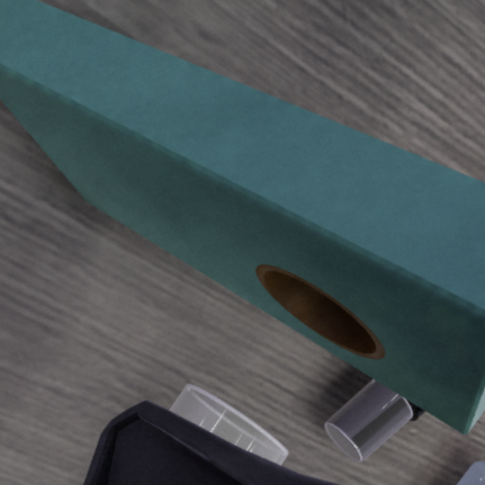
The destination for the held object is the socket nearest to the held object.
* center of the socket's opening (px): (317, 312)
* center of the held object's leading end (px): (237, 418)
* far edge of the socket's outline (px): (308, 324)
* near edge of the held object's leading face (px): (241, 412)
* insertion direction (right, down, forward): [0.61, -0.79, 0.09]
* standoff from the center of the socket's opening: 28.4 mm
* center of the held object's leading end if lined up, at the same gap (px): (238, 418)
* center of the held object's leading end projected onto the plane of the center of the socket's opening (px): (315, 313)

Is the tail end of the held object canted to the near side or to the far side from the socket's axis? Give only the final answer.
near side

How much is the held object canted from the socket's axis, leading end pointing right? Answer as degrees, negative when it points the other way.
-3

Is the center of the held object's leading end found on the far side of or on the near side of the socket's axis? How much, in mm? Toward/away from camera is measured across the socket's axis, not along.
far side, 1.7 mm
